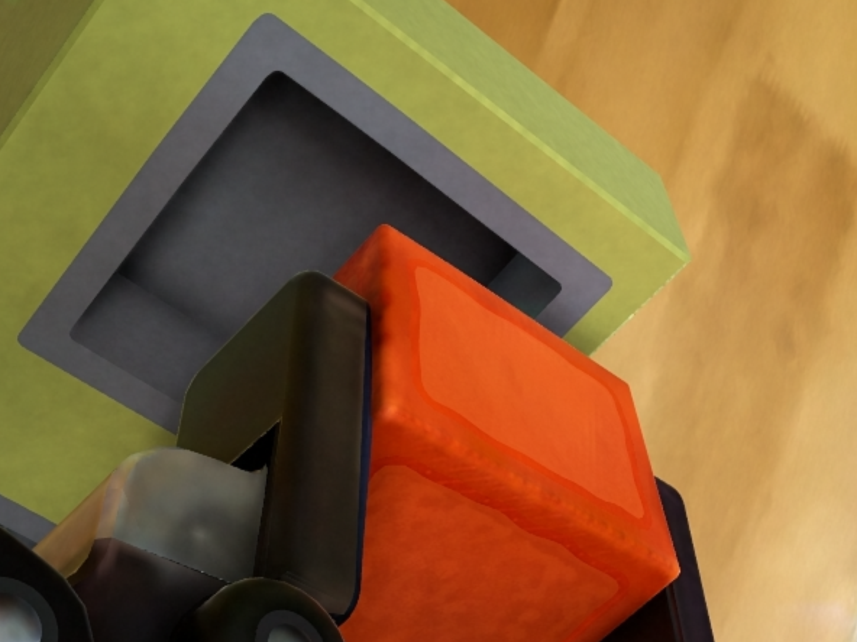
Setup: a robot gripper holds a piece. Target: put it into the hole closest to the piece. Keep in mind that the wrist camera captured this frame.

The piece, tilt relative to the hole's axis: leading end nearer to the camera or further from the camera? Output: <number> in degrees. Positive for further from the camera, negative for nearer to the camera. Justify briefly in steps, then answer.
If it were straight, the piece would be seen about 36° from end-on
It's seen about 43° from end-on
Its tail end leans 43 - 36 = 7° further from the camera, so its leading end points nearer to the camera
So: -7
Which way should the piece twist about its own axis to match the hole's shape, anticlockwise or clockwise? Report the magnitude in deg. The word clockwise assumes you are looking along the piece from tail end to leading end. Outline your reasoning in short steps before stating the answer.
Across its leading end, its midline runs from [273, 335] to [526, 474]
Matched to the hole, that would run from [273, 335] to [527, 474]
So it's rolled about 0°
So: 0 deg
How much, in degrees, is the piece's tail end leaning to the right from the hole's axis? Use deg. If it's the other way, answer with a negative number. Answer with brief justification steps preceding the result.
Leading end at [408, 409]
20 mm back along its center line: [418, 542]
If it were straight, that would be at [406, 527]
The difference has a component of 13.7 px to the right
At about 9.9 px/mm, that's 13.7 / 9.9 = 1.4 mm
Its tail end leans asin(1.4 / 20) = 4° that way, so its leading end points to the left
So: +4
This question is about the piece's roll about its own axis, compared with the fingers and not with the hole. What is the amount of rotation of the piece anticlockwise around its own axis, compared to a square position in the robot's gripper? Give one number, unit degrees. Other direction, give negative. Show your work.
Across its leading end, its midline runs from [273, 335] to [526, 474]
Square in the fingers, that would run from [276, 332] to [523, 476]
So it's rolled about 2° anticlockwise
So: +2
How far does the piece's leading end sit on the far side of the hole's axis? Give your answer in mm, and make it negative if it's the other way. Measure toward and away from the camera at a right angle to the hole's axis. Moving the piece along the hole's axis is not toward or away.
+7.8
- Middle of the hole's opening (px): [317, 309]
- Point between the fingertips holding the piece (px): [450, 424]
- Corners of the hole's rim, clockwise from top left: [274, 65], [572, 284], [351, 504], [63, 335]
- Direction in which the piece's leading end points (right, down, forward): [-0.11, -0.63, 0.77]
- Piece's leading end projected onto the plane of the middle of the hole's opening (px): [408, 371]
